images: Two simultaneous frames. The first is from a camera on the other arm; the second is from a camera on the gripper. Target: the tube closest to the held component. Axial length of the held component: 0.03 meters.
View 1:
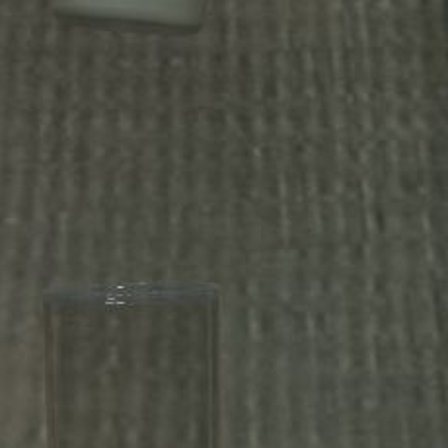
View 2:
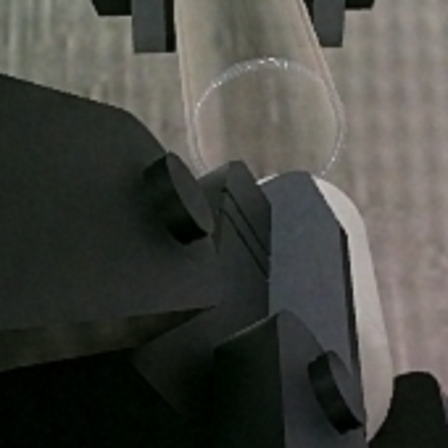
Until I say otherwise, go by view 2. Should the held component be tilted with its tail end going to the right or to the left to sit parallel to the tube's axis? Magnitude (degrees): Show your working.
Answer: Leading end at (291, 239)
10 mm back along its center line: (290, 282)
If it were straight, that would be at (302, 286)
The difference has a component of 11.3 px to the left
At about 9.82 px/mm, that's 11.3 / 9.82 = 1.2 mm
Its tail end leans asin(1.2 / 10) = 7° that way, so its leading end points to the right
=> 7° right
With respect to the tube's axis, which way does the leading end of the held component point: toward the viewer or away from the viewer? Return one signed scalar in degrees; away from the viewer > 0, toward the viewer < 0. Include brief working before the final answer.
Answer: If it were straight, the held component would be seen about 29° from end-on
It's seen about 26° from end-on
Its tail end leans 29 - 26 = 3° toward the viewer, so its leading end points away from the viewer
=> 3
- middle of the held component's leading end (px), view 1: (126, 28)
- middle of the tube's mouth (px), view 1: (130, 287)
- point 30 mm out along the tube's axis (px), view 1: (125, 4)
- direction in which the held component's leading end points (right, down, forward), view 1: [-0.10, 0.96, 0.25]
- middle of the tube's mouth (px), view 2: (267, 134)
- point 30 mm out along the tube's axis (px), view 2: (294, 250)
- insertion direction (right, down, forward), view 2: [-0.15, -0.34, 0.93]
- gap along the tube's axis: 27.5 mm
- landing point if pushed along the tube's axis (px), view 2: (267, 133)
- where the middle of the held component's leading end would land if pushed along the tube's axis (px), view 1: (131, 287)
